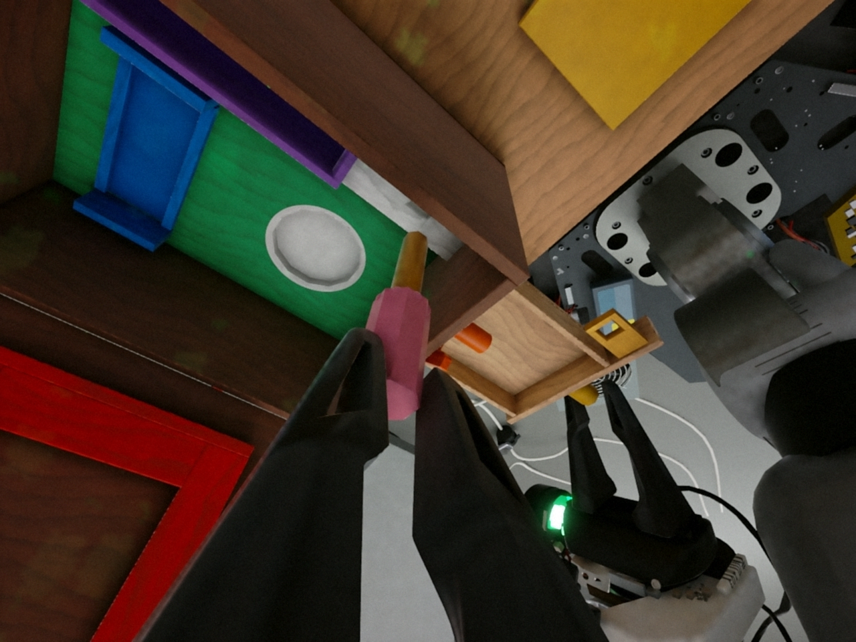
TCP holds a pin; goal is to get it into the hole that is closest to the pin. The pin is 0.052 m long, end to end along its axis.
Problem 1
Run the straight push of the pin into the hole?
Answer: No. Move the pin 3.5 mm further from the camera. Then guide it straight in.
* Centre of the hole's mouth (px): [424, 202]
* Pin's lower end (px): [416, 236]
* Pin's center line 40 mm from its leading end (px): [394, 346]
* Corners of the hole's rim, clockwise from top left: [422, 184], [442, 201], [426, 219], [406, 203]
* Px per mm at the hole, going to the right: 3.1
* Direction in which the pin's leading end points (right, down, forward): [0.08, -0.67, 0.74]
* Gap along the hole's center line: 27.6 mm
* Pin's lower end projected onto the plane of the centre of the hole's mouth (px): [424, 191]
